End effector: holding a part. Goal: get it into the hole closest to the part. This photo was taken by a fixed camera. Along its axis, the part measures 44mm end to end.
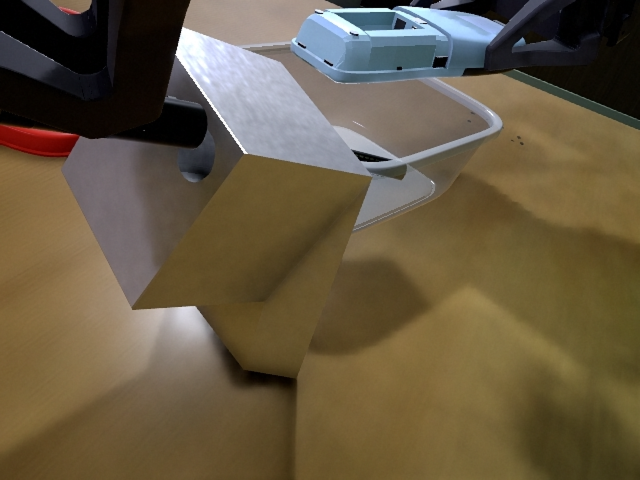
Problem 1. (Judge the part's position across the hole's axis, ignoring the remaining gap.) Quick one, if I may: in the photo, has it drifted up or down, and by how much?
Up, 6.1 mm

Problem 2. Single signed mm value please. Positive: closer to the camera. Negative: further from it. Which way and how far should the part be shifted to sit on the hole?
-4.9

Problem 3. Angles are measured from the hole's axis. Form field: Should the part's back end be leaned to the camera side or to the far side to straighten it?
The back end should be leaned 6° to the camera side.

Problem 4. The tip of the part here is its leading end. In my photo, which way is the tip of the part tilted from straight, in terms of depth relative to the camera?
Toward the camera

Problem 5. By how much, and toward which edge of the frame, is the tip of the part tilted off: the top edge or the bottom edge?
2° toward the top edge

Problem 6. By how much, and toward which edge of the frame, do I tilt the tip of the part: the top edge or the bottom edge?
2° toward the bottom edge
